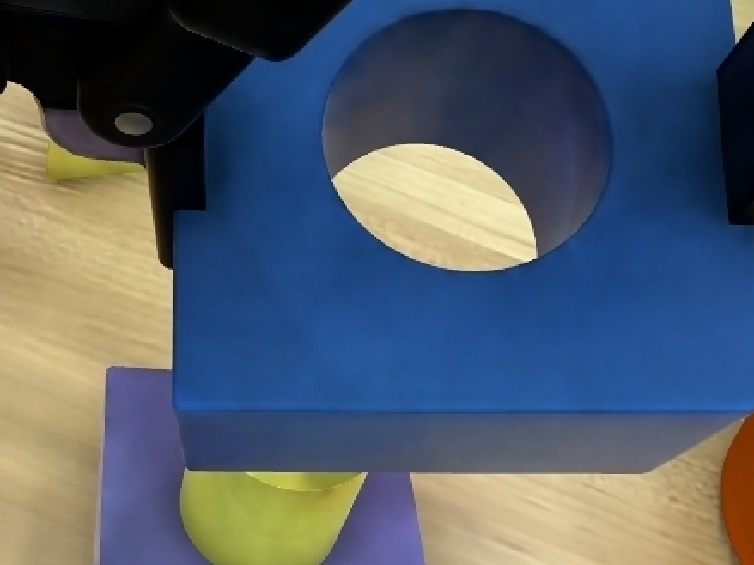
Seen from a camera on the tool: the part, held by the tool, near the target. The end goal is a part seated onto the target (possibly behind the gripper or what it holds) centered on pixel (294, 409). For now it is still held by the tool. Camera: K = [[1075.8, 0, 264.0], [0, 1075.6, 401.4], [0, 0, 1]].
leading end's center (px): [418, 247]
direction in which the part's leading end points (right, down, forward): [-0.03, 0.25, 0.97]
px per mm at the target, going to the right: 4.9
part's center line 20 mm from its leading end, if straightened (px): [458, 157]
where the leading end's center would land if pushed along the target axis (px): [339, 426]
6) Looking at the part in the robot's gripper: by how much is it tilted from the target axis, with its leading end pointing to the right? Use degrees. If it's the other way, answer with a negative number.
1.2
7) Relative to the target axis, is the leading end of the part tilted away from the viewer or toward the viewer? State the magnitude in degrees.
away, 22.4 degrees
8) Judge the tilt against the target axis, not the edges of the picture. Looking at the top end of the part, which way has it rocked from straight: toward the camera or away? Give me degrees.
Toward the camera, 22.4°
